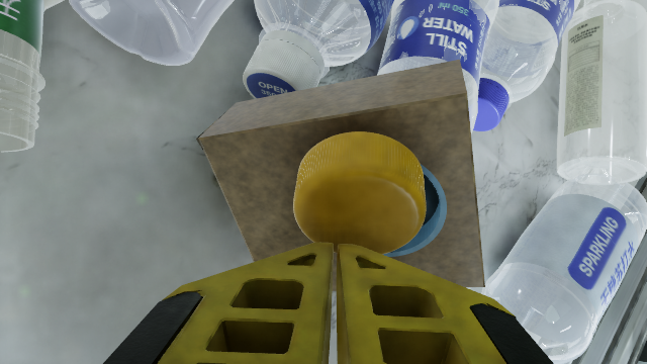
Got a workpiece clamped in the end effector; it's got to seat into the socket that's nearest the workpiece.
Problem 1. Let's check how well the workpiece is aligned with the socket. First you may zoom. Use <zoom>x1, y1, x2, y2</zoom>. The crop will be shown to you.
<zoom>200, 0, 560, 360</zoom>
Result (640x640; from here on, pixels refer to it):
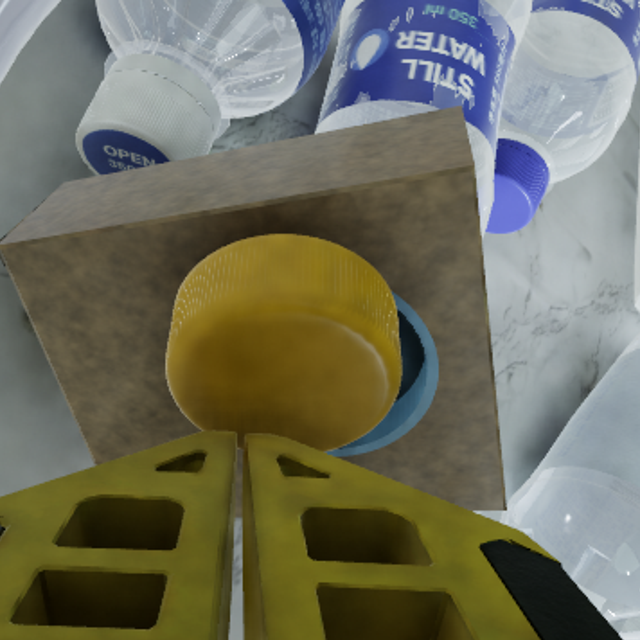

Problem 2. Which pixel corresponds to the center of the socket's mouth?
[319, 370]

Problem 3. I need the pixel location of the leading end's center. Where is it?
[283, 324]

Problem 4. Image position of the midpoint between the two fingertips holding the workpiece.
[241, 448]

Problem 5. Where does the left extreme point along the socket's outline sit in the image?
[218, 348]

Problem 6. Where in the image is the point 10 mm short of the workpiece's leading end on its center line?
[281, 377]

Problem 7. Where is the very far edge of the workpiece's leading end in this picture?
[267, 397]

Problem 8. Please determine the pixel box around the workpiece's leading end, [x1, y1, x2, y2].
[173, 233, 396, 398]

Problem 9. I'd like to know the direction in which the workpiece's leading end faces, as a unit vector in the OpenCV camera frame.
[0.09, -0.67, 0.74]

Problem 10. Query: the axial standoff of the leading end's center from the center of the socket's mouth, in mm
10

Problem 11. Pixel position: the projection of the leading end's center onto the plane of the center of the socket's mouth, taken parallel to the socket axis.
[293, 288]

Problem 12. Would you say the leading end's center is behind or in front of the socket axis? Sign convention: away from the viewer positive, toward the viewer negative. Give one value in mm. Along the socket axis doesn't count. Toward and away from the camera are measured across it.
-14

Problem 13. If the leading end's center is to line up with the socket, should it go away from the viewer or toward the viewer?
away

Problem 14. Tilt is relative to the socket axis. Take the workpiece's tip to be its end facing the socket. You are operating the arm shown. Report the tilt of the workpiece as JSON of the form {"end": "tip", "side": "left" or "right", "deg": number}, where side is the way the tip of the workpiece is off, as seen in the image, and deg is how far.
{"end": "tip", "side": "left", "deg": 8}

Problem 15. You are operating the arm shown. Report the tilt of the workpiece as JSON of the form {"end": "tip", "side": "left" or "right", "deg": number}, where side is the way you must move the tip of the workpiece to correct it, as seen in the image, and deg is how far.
{"end": "tip", "side": "right", "deg": 8}

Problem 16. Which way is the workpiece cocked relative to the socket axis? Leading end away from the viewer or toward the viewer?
toward

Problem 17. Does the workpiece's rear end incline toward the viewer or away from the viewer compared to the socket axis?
away
